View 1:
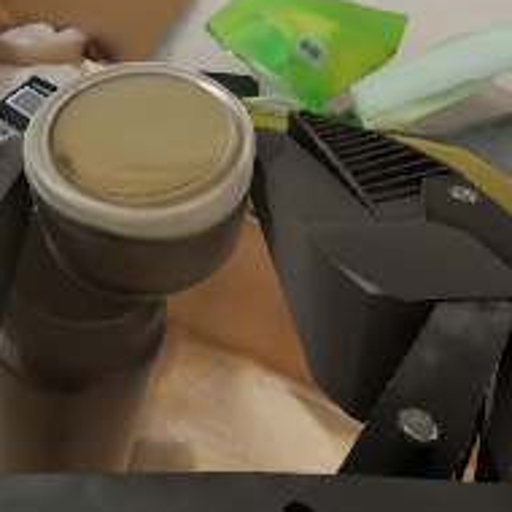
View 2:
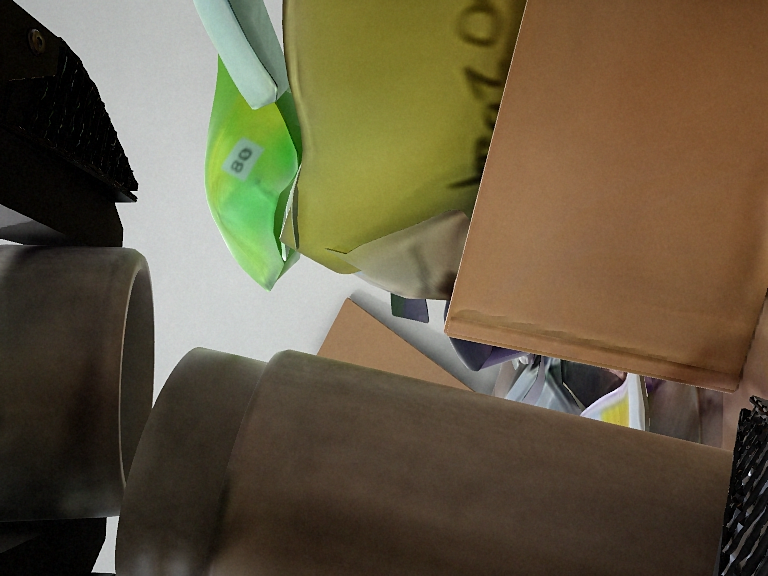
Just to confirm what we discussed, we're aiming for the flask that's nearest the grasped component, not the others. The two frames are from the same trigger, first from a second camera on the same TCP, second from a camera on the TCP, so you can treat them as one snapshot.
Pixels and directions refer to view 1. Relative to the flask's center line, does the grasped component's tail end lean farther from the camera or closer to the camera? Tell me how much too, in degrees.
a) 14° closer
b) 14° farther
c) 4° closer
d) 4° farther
a
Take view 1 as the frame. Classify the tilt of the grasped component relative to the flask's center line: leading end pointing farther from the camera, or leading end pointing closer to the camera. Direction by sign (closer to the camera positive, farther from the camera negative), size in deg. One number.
-14
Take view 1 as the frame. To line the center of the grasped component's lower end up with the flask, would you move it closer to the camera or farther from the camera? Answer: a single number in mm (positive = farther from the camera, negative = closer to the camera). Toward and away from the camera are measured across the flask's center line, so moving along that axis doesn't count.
-10.2
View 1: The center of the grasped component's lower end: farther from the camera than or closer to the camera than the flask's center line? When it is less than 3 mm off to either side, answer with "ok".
Farther
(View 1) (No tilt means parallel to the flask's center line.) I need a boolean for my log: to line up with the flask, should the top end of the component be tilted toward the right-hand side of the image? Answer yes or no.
yes
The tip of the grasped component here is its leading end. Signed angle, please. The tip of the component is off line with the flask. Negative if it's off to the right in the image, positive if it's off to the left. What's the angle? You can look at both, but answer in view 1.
-11°
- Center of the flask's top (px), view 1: (82, 256)
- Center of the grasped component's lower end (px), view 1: (143, 208)
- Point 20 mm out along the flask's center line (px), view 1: (90, 205)
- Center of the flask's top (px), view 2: (169, 466)
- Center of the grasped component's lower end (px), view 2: (139, 378)
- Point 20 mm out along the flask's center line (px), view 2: (83, 446)
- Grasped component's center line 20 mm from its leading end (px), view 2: (49, 378)
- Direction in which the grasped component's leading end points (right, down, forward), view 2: [0.98, 0.02, 0.19]
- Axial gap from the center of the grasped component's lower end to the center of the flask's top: 14.7 mm
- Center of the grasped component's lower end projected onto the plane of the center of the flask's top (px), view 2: (199, 392)
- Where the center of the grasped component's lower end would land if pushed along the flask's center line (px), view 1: (135, 243)
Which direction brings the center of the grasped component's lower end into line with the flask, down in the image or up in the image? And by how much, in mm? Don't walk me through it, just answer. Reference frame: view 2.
17.5 mm down
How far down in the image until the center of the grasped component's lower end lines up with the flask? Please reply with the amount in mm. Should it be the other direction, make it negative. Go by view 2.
17.5
